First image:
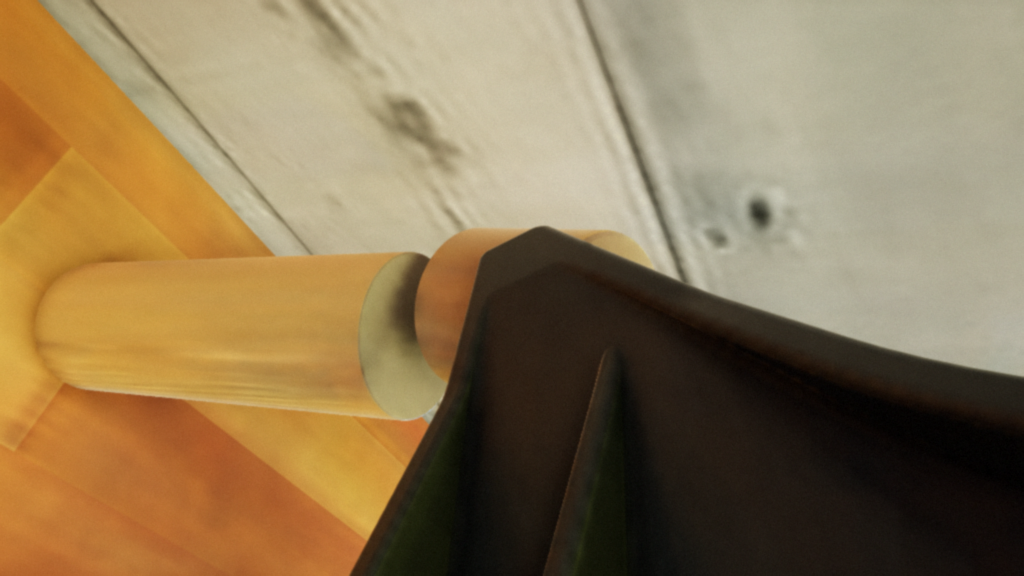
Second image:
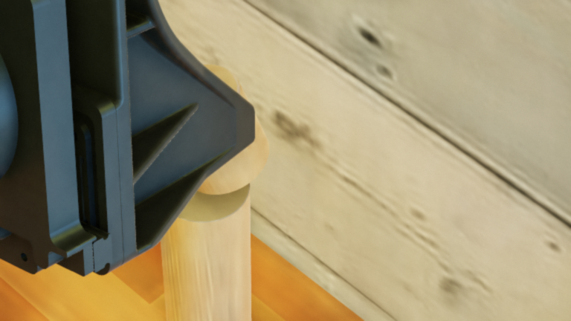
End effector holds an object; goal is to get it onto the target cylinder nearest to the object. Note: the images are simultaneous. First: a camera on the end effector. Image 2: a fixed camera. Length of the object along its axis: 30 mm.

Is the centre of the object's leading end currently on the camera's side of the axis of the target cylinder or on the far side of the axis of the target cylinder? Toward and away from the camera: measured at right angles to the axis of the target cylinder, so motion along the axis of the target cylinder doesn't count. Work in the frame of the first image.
Far side
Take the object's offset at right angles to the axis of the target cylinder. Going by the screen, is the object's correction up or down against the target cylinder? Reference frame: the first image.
The correction is down on the screen.
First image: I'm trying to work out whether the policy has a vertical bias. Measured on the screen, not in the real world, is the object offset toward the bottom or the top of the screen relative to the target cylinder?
Top
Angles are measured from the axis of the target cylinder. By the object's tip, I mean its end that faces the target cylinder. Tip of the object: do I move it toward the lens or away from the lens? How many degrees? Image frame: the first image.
Toward the lens, 17°
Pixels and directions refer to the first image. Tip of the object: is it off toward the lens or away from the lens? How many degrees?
Away from the lens, 17°
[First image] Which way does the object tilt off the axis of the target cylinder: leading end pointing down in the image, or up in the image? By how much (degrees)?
Up, 5 deg
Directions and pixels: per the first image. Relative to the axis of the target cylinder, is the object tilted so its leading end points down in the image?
No
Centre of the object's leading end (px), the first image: (480,308)
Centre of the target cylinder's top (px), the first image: (414,335)
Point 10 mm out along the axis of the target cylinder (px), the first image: (462,337)
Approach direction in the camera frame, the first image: [-0.87, 0.01, 0.49]
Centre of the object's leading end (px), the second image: (225,157)
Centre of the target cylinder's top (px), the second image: (203,186)
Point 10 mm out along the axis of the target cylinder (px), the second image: (202,165)
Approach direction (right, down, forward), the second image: [-0.01, 0.66, 0.75]
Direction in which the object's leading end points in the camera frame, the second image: [0.29, 0.59, 0.75]
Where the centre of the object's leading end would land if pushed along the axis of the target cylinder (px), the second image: (226,176)
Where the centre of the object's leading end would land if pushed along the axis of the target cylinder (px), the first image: (436,308)
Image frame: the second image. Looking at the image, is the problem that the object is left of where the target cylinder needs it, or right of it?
It's right of it.
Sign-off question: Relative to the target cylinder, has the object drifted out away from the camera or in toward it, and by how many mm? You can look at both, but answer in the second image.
Out away from the camera, 3.5 mm
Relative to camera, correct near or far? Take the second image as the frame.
Near
